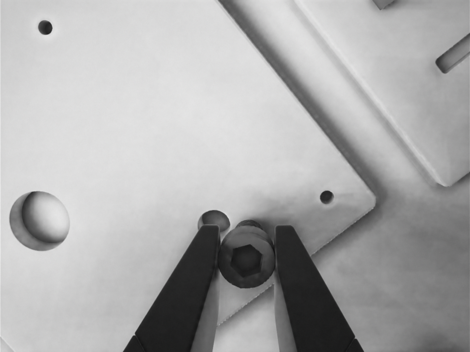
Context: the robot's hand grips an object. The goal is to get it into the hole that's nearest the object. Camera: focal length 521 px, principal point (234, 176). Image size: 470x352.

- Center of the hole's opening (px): (214, 226)
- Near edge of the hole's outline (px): (217, 210)
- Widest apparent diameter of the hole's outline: 32 px
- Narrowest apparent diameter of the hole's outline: 31 px
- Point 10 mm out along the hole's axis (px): (210, 235)
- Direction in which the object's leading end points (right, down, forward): [0.04, -0.10, 0.99]
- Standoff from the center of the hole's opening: 0.5 mm
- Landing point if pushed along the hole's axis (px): (248, 233)
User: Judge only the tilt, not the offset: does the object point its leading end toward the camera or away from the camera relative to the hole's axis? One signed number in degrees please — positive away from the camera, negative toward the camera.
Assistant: 4
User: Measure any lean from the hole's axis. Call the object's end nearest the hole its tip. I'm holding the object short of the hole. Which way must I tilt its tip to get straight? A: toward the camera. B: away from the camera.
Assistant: A
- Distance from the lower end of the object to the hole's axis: 9.7 mm
